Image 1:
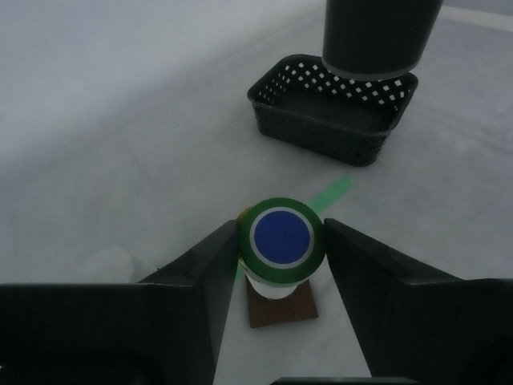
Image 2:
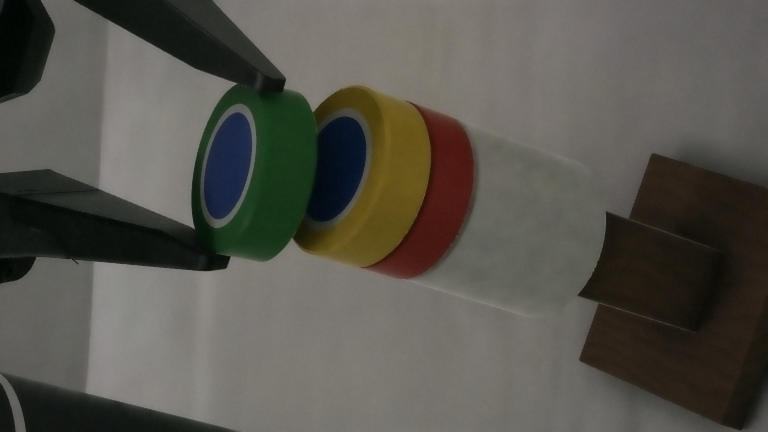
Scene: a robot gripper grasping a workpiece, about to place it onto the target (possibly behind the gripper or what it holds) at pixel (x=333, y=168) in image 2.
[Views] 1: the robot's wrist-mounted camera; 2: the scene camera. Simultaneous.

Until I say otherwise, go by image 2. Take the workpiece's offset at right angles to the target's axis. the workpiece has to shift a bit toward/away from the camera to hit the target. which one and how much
toward, 12 mm
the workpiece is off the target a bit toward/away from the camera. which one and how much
away, 12 mm
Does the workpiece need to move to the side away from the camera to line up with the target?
No
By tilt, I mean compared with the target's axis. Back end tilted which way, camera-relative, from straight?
Away from the camera.
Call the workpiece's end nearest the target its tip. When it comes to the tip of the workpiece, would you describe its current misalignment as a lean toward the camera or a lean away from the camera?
Toward
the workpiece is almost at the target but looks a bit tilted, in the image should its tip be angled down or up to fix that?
its tip should be angled down.
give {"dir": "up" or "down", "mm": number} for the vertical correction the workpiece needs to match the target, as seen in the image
{"dir": "up", "mm": 6}
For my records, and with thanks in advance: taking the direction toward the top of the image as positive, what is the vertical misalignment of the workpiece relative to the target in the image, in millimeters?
-6 mm
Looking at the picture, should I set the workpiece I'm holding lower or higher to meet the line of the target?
higher
